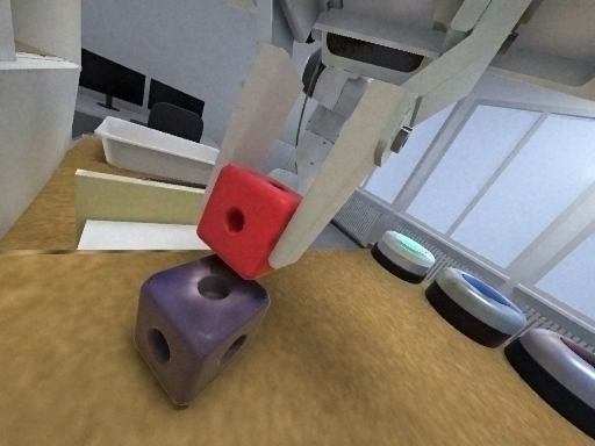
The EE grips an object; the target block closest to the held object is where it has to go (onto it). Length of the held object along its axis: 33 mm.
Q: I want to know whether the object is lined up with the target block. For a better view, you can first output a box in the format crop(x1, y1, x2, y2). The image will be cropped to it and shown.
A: crop(90, 140, 360, 410)
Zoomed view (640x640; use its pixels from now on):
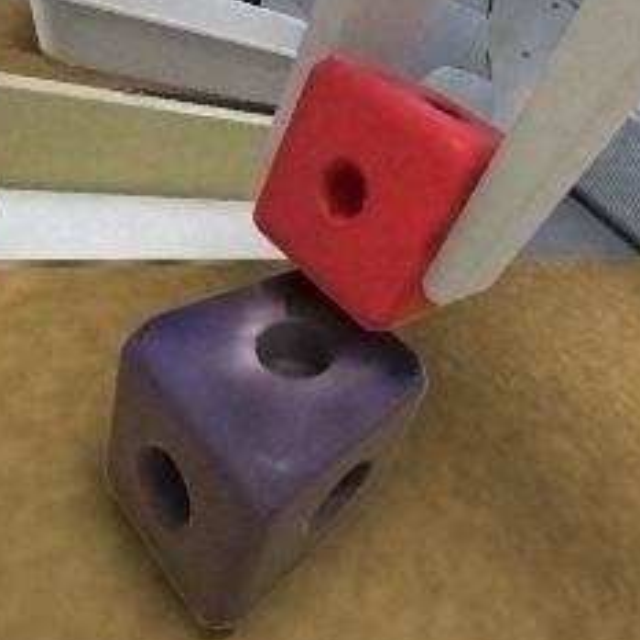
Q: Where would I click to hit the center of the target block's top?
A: (298, 345)
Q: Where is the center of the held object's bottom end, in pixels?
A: (368, 264)
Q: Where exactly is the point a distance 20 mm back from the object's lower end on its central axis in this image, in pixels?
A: (413, 174)
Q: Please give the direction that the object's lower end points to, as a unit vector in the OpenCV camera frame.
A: [-0.47, 0.85, 0.24]
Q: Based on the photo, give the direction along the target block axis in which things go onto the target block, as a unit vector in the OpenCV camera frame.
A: [-0.40, 0.84, 0.37]
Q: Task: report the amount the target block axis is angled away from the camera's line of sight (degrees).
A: 45
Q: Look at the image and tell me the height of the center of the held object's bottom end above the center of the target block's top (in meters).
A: 0.0047
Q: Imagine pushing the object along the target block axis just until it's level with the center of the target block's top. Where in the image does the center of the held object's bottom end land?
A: (361, 283)
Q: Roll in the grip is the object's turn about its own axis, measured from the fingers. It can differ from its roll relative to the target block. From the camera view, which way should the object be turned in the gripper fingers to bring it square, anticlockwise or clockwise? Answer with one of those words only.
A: anticlockwise
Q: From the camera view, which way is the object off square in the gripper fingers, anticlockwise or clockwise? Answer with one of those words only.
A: clockwise
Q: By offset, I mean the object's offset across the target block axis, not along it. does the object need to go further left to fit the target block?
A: yes
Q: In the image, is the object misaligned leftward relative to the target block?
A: No
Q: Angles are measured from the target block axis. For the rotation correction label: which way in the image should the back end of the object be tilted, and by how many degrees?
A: Left, 5°
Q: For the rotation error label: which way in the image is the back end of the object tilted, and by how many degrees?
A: Right, 5°
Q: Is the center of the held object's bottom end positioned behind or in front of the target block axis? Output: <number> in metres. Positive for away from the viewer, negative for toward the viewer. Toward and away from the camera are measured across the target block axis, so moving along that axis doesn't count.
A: 0.0194
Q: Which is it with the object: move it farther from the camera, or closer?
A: Move it closer to the camera, 19.4 mm.
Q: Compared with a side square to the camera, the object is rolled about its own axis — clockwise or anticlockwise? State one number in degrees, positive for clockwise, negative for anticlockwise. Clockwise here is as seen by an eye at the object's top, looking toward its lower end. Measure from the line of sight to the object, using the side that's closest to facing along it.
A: 32
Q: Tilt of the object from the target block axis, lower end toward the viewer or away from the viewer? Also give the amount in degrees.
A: 7° toward
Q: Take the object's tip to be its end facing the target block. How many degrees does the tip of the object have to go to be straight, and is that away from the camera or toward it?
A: 7°, away from the camera
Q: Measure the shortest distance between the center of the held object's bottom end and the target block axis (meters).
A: 0.0205
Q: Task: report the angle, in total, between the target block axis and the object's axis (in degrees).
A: 8
